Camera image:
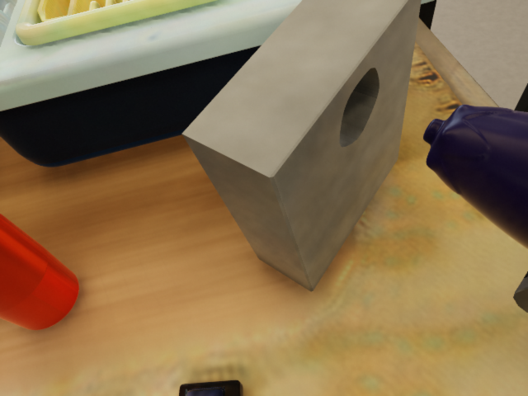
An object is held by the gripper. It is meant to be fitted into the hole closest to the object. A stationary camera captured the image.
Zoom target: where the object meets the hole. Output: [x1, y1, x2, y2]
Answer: [238, 0, 528, 290]
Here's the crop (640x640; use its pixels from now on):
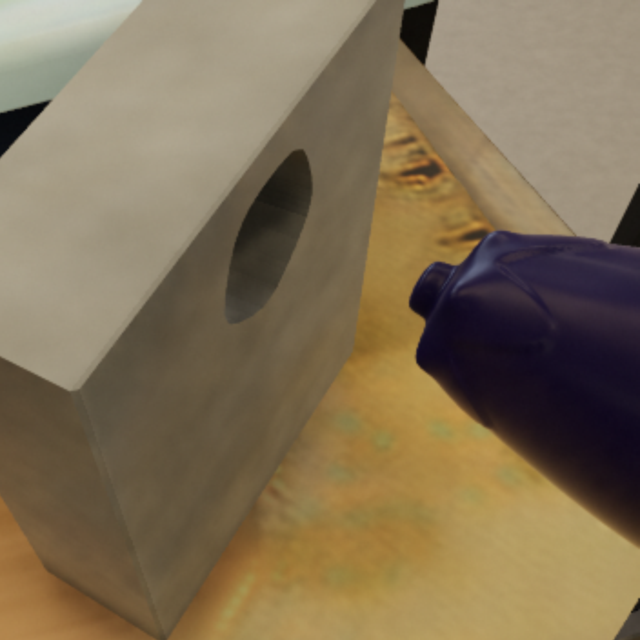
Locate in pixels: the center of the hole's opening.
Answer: (269, 241)
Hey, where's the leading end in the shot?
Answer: (417, 282)
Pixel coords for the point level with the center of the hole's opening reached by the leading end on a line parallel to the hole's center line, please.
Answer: (270, 231)
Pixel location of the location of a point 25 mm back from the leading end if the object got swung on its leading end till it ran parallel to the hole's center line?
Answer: (621, 353)
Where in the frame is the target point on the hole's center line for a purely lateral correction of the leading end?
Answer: (414, 292)
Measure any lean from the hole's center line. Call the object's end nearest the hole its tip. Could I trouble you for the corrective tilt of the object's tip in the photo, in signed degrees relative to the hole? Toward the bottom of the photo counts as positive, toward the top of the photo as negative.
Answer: +5°
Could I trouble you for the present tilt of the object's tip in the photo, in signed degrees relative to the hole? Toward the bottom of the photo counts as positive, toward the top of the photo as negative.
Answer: -5°
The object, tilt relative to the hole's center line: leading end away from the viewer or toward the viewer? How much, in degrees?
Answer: toward, 4 deg
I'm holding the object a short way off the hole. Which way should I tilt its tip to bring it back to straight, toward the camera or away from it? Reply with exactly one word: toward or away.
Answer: away
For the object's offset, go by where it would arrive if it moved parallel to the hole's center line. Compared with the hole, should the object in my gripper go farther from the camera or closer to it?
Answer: It should go farther from the camera.
